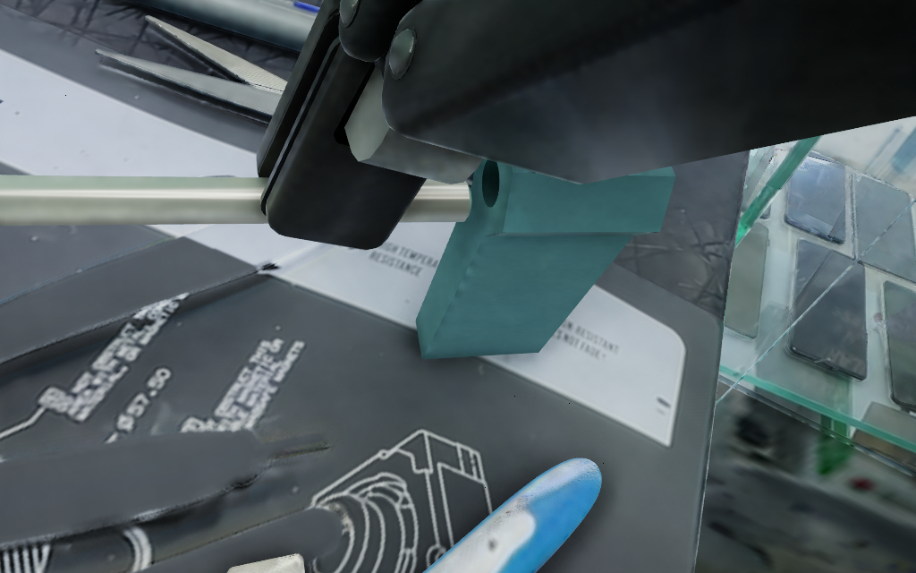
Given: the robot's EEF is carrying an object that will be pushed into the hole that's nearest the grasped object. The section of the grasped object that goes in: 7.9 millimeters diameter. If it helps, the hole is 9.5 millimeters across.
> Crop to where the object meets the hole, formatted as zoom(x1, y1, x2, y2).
zoom(380, 110, 550, 280)
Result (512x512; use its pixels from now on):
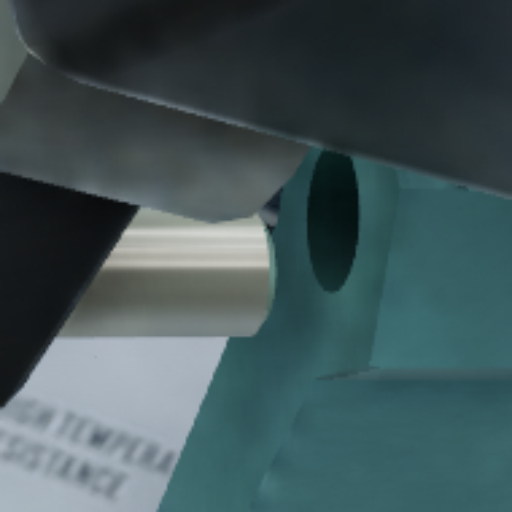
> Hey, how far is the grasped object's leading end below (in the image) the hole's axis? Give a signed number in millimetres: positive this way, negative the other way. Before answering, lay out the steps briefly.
Leading end at (260, 273), hole at (332, 217)
Gap along the axis ≈ 5.1 mm
Pushed straight in, it lands at (337, 274)
Its miss has a component of 56.0 px down in the image
Scale that way ≈ 15.95 px/mm
Offset = 56.0 / 15.95 = 3.5 mm
Answer: 3.5
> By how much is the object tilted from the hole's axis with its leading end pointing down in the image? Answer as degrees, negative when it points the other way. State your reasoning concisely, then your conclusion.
Leading end at (260, 273)
10 mm back along its center line: (104, 272)
If it were straight, that would be at (105, 271)
The difference has a component of 1.4 px down in the image
At about 16.5 px/mm, that's 1.4 / 16.5 = 0.1 mm
Its tail end leans asin(0.1 / 10) = 1° that way, so its leading end points up in the image
Answer: -1
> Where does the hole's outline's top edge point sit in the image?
(333, 141)
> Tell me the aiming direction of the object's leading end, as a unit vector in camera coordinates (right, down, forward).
[0.95, -0.03, 0.30]
